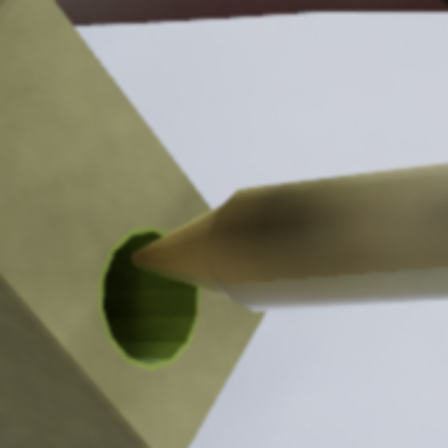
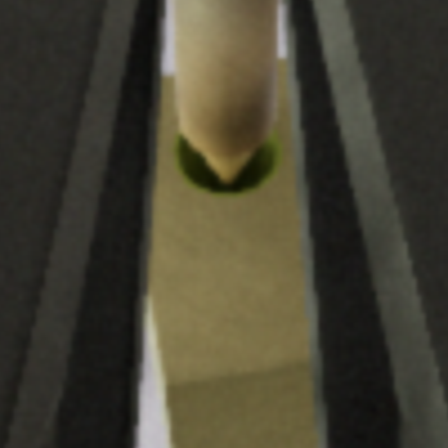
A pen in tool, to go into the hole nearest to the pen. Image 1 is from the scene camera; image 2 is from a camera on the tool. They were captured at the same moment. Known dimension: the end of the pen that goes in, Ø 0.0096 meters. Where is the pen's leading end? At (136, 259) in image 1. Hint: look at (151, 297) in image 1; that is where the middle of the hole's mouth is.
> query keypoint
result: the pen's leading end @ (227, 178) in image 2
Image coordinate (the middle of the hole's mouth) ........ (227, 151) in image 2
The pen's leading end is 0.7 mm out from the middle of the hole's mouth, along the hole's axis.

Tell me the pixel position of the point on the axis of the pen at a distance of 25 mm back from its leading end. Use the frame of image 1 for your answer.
(374, 237)

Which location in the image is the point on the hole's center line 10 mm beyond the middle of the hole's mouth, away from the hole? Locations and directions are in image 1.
(240, 293)

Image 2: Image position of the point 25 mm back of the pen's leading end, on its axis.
(226, 55)

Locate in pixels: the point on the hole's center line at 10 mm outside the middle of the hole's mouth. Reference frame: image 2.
(227, 104)

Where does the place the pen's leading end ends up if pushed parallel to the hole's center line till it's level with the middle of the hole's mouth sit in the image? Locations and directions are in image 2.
(227, 181)

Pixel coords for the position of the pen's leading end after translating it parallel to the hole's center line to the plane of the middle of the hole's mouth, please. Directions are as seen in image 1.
(130, 259)

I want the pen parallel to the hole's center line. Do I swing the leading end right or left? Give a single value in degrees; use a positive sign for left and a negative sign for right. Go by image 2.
0

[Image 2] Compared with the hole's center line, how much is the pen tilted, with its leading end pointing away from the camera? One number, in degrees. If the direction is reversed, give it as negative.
1

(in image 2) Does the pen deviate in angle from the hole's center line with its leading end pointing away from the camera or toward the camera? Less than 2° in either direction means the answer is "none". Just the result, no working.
none

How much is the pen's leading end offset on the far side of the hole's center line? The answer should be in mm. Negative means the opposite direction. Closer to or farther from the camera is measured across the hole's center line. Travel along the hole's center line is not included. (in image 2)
-3.9

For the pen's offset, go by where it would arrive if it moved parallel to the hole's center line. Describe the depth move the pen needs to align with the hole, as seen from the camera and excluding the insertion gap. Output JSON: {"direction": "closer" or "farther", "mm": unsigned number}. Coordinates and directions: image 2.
{"direction": "farther", "mm": 3.9}

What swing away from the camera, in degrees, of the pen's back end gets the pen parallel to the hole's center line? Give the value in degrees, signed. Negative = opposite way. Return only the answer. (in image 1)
1

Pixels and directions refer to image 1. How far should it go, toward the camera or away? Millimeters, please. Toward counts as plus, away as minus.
-2.2 mm

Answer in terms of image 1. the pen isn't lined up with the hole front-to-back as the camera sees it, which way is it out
forward, toward the camera
